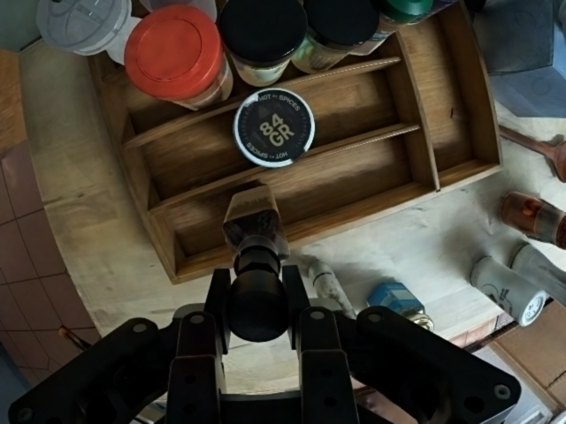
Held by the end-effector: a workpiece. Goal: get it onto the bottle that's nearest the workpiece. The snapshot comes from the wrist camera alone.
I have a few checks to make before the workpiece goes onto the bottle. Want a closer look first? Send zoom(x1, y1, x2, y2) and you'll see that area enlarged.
zoom(210, 230, 310, 330)
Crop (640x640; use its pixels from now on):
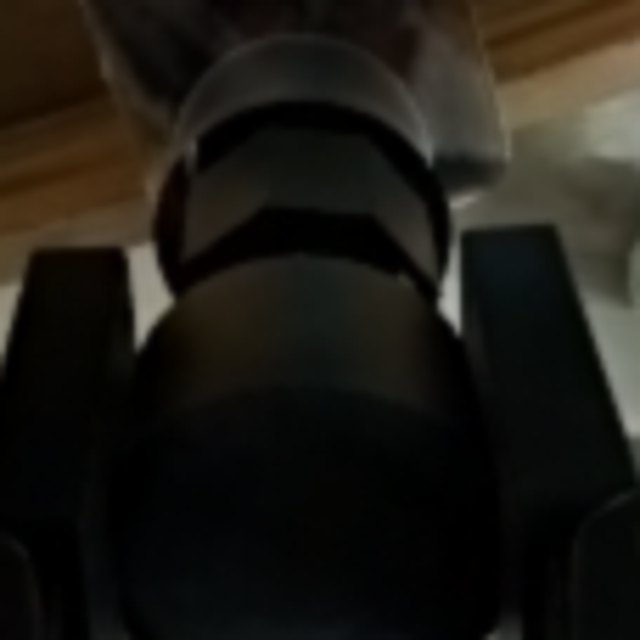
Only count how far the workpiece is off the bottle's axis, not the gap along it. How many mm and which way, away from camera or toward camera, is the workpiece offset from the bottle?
2 mm away from the camera.
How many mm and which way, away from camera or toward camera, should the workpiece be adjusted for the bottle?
2 mm toward the camera.
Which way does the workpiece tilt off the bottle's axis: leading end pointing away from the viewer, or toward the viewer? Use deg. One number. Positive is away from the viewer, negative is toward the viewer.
0
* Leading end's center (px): (304, 408)
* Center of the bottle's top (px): (305, 326)
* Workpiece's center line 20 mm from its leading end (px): (308, 571)
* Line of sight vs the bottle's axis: 29°
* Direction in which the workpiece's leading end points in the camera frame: [-0.09, -0.27, 0.96]
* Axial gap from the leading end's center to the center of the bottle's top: 10 mm
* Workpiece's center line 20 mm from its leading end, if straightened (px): (309, 569)
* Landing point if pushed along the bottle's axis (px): (302, 343)
